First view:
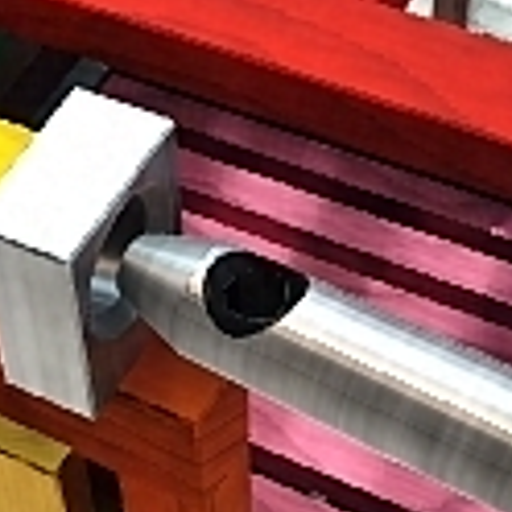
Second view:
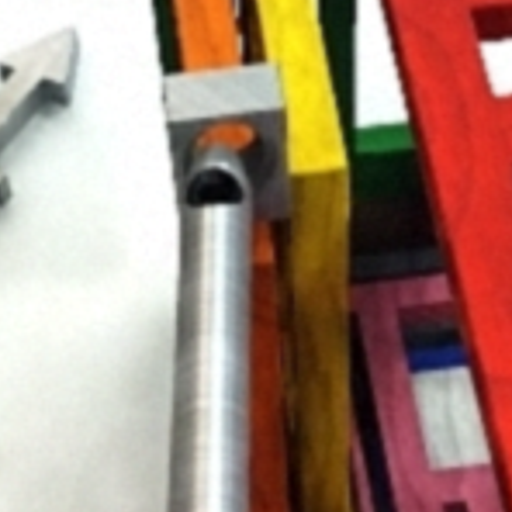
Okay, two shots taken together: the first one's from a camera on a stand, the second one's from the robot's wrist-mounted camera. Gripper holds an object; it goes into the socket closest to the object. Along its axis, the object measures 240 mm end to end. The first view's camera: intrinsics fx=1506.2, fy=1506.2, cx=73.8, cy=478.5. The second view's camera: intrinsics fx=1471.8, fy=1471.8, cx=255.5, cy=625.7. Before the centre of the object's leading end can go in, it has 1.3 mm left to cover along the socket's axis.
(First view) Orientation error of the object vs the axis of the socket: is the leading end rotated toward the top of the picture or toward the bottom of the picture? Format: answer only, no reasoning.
Up

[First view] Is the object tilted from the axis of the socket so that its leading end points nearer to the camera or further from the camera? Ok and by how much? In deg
6° further

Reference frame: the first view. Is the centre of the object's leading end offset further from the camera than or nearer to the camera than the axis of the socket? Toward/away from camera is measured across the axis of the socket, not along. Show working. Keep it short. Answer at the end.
The first view: leading end at [134, 264], socket at [131, 261]
The second view: leading end at [217, 156], socket at [230, 160]
Let g be the gap along the axis, d the offset away from the first view's camera, and s the offset downward in the first view
s ≈ 0.1 mm
In the first view it looks 0.3 mm out along the axis: 0.92 g + 0.39 d = 0.3
In the second view it looks -1.4 mm across the axis (right is positive): 0.54 d - 0.84 s = -1.4
Solving: g = 1.4 mm, d = -2.4 mm
So: Nearer
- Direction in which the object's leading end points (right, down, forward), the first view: [-0.78, -0.44, 0.45]
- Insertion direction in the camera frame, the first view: [-0.85, -0.38, 0.37]
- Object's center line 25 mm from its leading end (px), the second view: [213, 307]
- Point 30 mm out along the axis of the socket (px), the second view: [257, 348]
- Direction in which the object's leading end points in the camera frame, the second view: [0.00, -0.83, 0.56]
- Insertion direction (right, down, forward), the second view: [-0.11, -0.85, 0.52]
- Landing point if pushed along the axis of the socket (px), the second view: [216, 149]
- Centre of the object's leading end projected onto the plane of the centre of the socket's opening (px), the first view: [117, 257]
